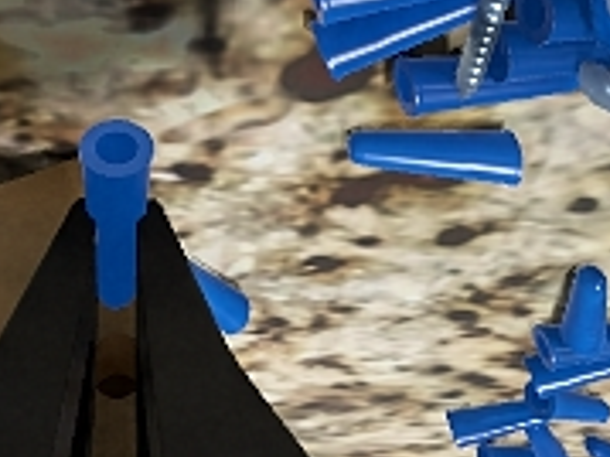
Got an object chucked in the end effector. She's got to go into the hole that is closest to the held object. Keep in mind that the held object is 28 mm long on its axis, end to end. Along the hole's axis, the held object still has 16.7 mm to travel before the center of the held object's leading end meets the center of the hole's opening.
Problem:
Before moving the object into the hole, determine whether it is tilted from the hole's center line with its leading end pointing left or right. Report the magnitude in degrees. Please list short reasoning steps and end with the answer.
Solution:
Leading end at (116, 295)
20 mm back along its center line: (116, 193)
If it were straight, that would be at (116, 223)
The difference has a component of 0.0 px left
At about 7.91 px/mm, that's 0.0 / 7.91 = 0.0 mm
Its back end leans asin(0.0 / 20) = 0° that way
Answer: 0°
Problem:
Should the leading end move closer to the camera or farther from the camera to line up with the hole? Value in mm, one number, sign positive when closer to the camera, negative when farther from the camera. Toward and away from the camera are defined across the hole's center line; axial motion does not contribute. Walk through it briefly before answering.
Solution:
Leading end at (116, 295), hole at (117, 364)
Gap along the axis ≈ 16.7 mm
Pushed straight in, it lands at (116, 343)
Its miss has a component of 21.9 px farther from the camera
Scale that way ≈ 7.41 px/mm
Offset = 21.9 / 7.41 = 3.0 mm
Answer: +3.0
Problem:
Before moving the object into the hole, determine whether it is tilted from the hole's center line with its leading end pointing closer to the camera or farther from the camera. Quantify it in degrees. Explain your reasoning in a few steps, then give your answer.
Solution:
If it were straight, the object would be seen about 22° from end-on
It's seen about 35° from end-on
Its back end leans 35 - 22 = 13° farther from the camera, so its leading end points closer to the camera
Answer: 13° closer
